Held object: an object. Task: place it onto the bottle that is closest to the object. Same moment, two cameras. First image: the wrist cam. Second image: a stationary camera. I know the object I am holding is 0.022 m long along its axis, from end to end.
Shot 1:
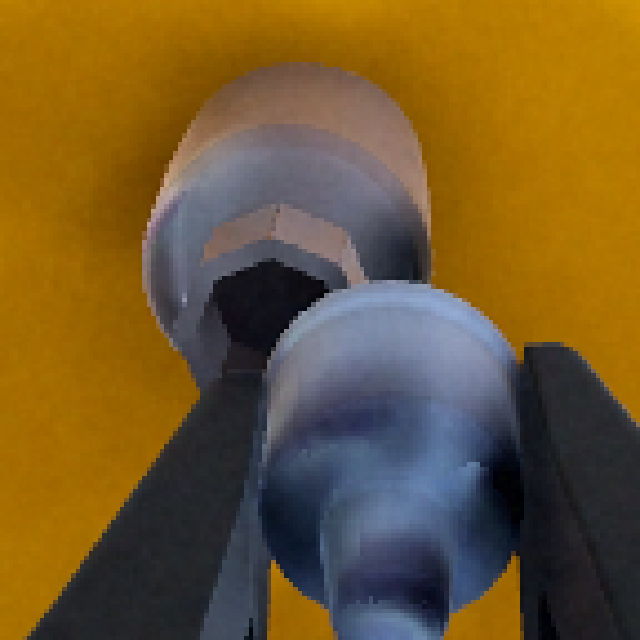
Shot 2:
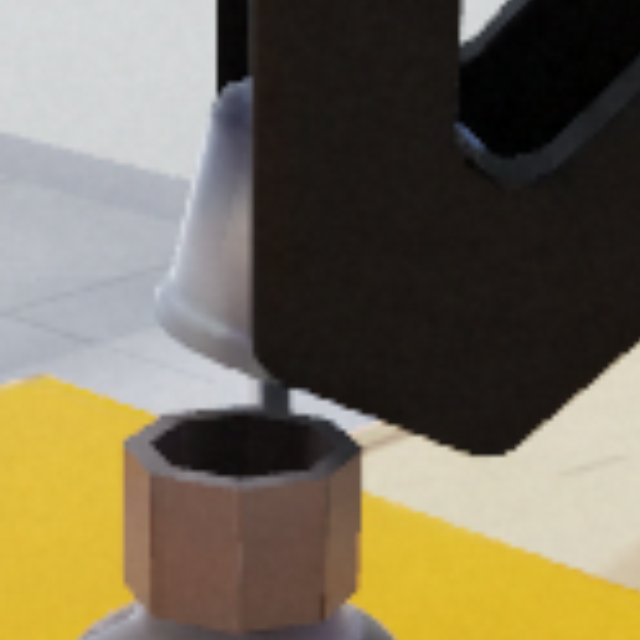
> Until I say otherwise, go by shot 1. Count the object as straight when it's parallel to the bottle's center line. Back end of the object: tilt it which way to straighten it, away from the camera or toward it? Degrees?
Toward the camera, 12°
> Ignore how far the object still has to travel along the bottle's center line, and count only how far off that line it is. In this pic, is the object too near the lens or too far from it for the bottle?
Too far
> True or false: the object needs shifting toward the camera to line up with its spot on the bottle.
True
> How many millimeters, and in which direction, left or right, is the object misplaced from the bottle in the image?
8.5 mm, right
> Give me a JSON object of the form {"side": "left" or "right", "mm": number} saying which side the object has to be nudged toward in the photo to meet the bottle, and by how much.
{"side": "left", "mm": 8.5}
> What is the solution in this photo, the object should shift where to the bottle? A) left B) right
A
